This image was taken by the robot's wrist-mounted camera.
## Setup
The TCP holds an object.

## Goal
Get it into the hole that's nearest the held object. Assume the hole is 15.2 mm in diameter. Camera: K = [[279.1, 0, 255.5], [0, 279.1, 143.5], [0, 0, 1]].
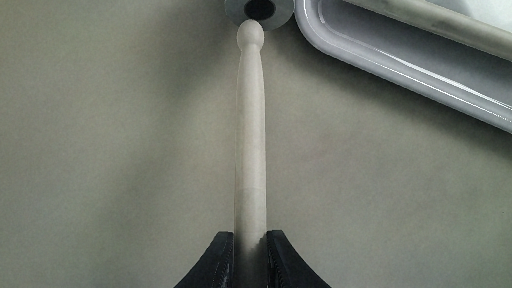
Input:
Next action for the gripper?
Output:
Shift the object 0.005 m to the right and 0.006 m toward the viewer. Then guide it straight in.
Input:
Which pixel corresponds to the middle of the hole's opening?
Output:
(259, 9)
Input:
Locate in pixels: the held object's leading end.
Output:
(250, 22)
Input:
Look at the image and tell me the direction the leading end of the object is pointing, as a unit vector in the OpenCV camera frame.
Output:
[0.00, -0.96, 0.27]
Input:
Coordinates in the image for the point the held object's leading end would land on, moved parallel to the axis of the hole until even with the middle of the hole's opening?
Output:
(250, 17)
